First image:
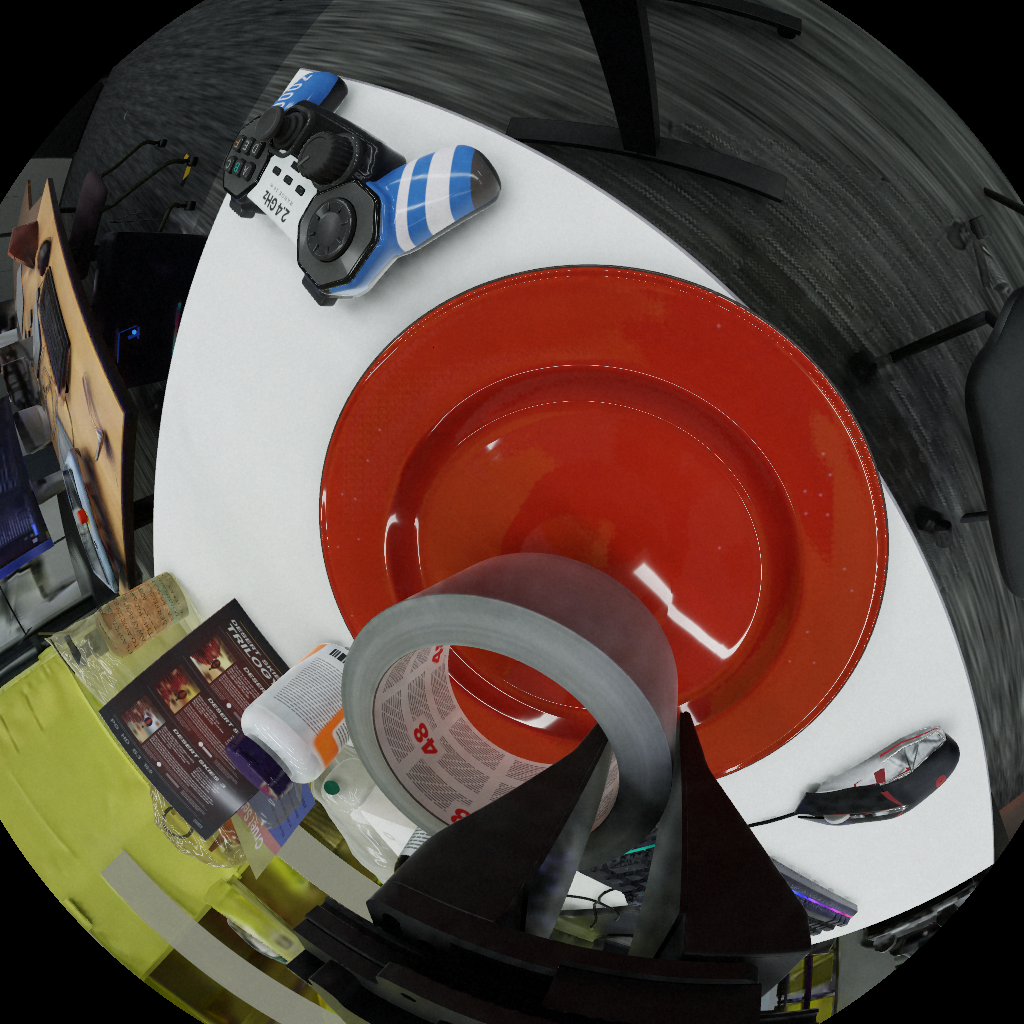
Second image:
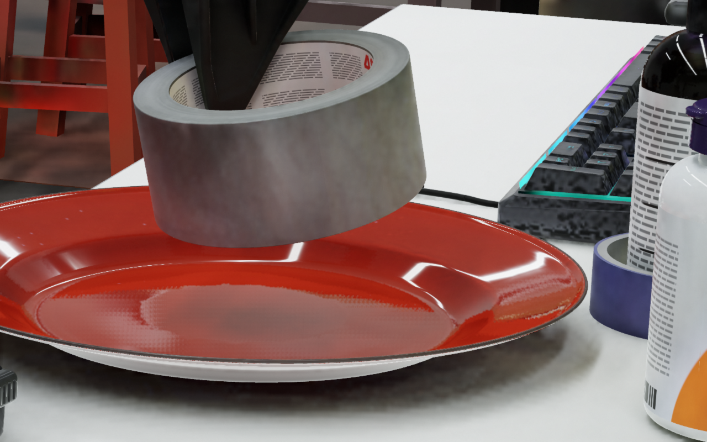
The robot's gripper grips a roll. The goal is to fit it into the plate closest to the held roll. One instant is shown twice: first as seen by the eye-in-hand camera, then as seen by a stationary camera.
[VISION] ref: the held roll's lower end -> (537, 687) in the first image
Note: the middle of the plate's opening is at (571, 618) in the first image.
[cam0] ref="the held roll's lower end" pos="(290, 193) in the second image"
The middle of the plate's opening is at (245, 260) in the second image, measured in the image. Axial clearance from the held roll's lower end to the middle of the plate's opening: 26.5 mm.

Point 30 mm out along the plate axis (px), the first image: (551, 667)
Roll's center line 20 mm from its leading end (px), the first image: (518, 715)
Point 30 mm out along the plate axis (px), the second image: (248, 183)
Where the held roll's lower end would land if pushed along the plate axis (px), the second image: (287, 261)
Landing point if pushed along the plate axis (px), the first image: (555, 644)

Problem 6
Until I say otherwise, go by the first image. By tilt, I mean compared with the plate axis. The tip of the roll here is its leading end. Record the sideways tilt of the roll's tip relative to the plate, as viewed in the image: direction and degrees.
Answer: Right, 5°

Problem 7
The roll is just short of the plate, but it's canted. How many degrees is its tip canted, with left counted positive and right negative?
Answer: -5°

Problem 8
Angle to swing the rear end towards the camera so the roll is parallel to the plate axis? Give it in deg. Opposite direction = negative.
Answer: -12

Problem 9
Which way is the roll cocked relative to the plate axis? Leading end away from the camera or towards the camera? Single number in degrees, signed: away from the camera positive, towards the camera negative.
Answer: 12

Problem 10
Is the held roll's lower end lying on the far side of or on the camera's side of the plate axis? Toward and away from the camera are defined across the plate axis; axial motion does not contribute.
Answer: Far side

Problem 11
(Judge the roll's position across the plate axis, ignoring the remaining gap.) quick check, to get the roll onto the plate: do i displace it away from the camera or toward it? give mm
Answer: toward the camera, 16.0 mm

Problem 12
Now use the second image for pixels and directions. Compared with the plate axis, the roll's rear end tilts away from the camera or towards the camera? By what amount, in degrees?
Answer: 8 deg towards

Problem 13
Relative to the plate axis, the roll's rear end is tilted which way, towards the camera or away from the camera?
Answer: Towards
